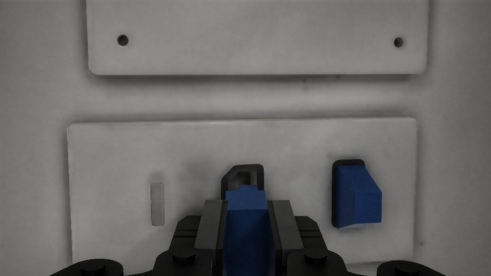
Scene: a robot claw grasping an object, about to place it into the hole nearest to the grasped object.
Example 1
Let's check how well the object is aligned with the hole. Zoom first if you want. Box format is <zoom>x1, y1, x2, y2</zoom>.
<zoom>200, 130, 330, 260</zoom>
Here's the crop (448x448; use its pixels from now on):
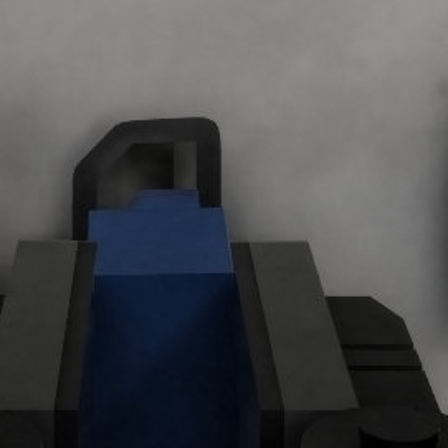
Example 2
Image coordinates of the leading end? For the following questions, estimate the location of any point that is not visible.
(157, 278)
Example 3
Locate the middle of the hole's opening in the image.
(147, 238)
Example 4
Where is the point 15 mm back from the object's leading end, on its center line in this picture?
(159, 338)
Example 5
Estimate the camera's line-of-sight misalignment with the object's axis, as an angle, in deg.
20.2
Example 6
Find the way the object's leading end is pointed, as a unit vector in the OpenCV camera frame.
[-0.01, -0.22, 0.98]
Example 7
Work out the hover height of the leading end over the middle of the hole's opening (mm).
1.5
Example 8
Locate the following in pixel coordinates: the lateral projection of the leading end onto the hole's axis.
(150, 241)
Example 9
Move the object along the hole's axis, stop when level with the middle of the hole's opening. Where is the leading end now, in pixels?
(154, 274)
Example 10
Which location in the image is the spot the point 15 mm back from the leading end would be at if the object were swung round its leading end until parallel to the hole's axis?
(189, 321)
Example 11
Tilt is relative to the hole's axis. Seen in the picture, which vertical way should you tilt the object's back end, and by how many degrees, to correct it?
Up, 5.5°
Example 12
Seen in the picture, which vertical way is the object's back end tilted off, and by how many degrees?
Down, 5.5°
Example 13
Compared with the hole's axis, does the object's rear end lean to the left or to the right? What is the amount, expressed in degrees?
9.8° left
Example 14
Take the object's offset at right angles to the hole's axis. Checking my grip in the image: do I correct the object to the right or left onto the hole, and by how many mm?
Left, 0.7 mm
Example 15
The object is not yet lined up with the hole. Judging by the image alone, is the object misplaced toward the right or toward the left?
Toward the right
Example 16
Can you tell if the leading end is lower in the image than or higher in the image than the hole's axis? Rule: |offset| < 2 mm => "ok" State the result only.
Lower
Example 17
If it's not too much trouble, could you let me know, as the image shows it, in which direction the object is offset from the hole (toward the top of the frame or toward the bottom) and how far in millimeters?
Toward the bottom of the frame, 3.6 mm
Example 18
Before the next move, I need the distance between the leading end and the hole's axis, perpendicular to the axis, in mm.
3.7
